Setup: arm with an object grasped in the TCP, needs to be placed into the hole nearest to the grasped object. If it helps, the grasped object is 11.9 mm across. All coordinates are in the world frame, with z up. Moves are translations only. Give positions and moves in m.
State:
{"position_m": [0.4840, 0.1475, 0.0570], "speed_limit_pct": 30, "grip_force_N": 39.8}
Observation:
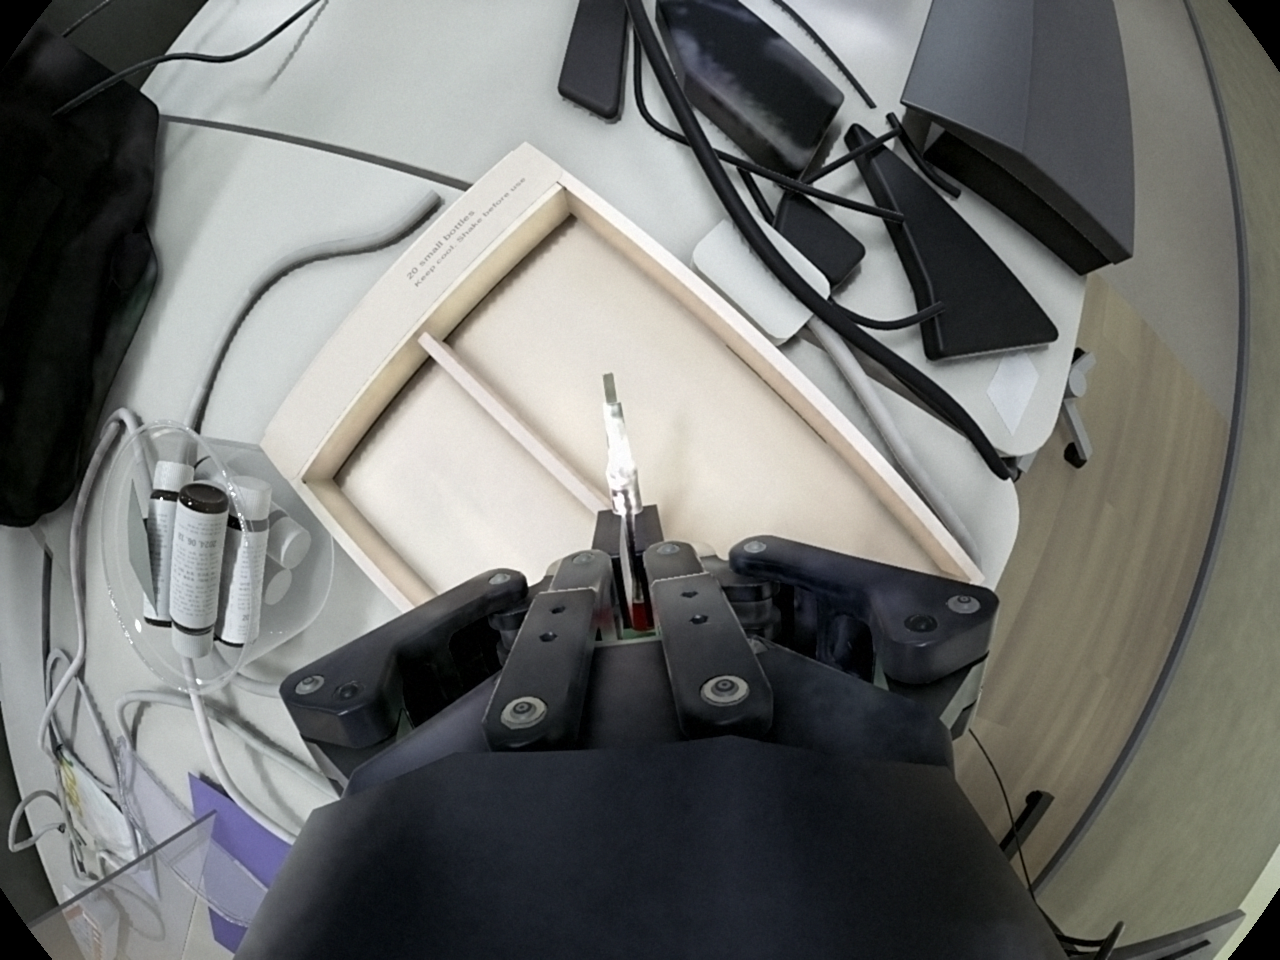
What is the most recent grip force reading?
39.8 N
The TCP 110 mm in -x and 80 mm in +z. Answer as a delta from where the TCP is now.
[-0.1100, 0.0000, 0.0800]
